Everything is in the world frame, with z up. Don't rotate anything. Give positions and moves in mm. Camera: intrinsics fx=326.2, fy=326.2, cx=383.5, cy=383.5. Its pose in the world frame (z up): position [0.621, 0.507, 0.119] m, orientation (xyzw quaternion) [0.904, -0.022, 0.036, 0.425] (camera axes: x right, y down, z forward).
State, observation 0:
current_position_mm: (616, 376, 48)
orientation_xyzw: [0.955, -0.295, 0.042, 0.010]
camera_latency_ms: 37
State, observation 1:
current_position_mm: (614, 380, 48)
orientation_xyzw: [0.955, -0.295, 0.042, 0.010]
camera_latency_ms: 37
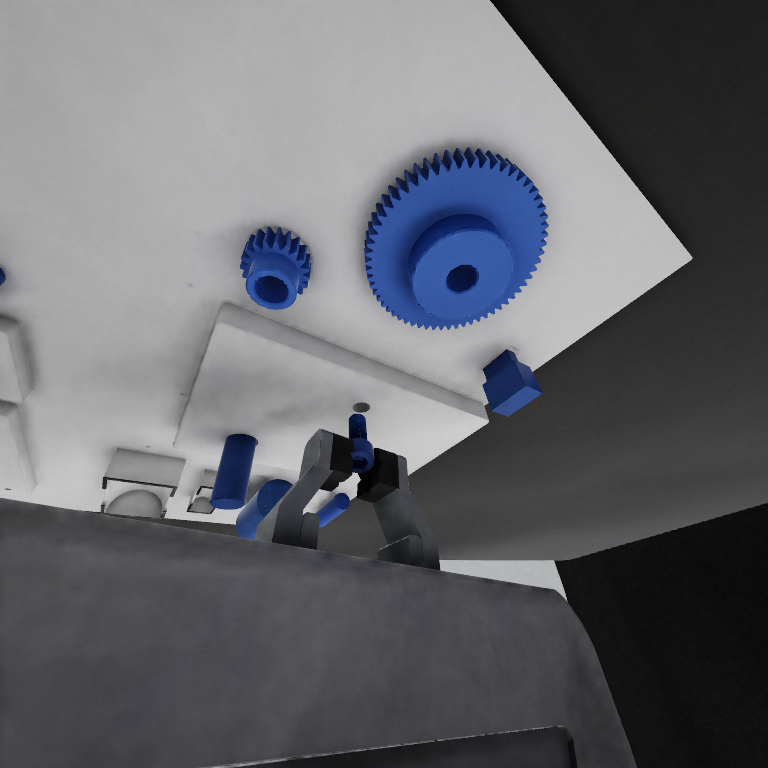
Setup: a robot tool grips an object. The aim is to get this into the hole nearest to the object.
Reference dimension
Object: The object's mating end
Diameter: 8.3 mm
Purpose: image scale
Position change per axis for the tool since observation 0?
(-2, 4, 0)

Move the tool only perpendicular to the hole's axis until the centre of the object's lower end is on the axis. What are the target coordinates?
(616, 375, 48)

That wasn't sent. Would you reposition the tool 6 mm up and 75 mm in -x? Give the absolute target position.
(539, 380, 54)

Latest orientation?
[0.955, -0.295, 0.042, 0.010]
